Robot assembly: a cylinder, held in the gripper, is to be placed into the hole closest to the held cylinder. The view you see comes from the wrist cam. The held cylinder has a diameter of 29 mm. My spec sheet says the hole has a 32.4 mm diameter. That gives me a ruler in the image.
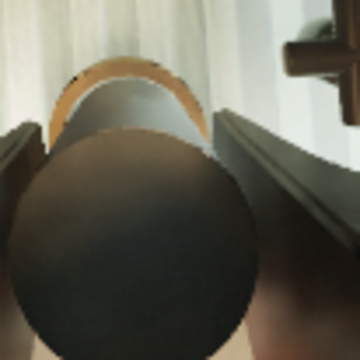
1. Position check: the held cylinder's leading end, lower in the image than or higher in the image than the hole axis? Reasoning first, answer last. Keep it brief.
Leading end at (129,139), hole at (128,142)
Gap along the axis ≈ 9.1 mm
Pushed straight in, it lands at (128,132)
Its miss has a component of 10.1 px toward the top of the picture
Scale that way ≈ 4.02 px/mm
Offset = 10.1 / 4.02 = 2.5 mm
Answer: higher
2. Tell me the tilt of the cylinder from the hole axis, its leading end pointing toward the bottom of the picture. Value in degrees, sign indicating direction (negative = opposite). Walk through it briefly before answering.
Leading end at (129,139)
50 mm back along its center line: (130,183)
If it were straight, that would be at (139,199)
The difference has a component of 15.1 px toward the top of the picture
At about 5.98 px/mm, that's 15.1 / 5.98 = 2.5 mm
Its back end leans asin(2.5 / 50) = 3° that way, so its leading end points toward the bottom of the picture
Answer: 3
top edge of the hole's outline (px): (128,76)
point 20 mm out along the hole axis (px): (131,160)
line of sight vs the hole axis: 12°
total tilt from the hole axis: 3°
